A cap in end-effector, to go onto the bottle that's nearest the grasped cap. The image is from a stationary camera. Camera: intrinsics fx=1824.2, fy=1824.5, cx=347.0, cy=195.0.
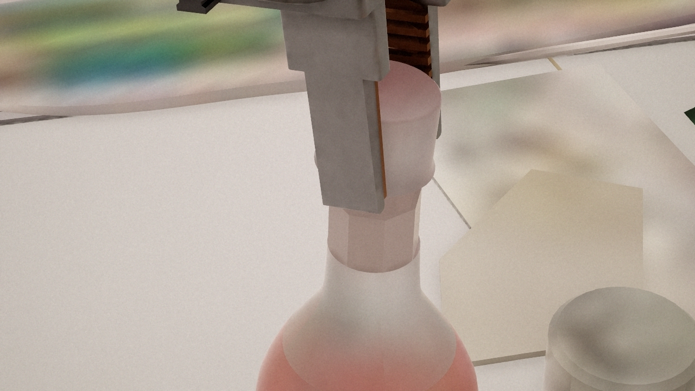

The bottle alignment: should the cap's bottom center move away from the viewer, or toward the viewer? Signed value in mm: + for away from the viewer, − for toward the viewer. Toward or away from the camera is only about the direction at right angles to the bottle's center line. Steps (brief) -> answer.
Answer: Bottom at x=374, y=161, bottle at x=376, y=191
Gap along the axis ≈ 8.2 mm
Pushed straight on, it lands at x=373, y=185
Its miss has a component of 5.1 px away from the viewer
Scale that way ≈ 2.38 px/mm
Offset = 5.1 / 2.38 = 2.1 mm
Answer: -2.1
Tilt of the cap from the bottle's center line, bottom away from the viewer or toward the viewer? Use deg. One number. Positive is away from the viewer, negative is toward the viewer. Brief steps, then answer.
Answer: If it were straight, the cap would be seen about 52° from end-on
It's seen about 56° from end-on
Its upper end leans 56 - 52 = 4° away from the viewer, so its bottom points toward the viewer
Answer: -4
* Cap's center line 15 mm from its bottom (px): x=381, y=112
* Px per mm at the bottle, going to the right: 3.8
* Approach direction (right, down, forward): [-0.03, 0.78, 0.62]
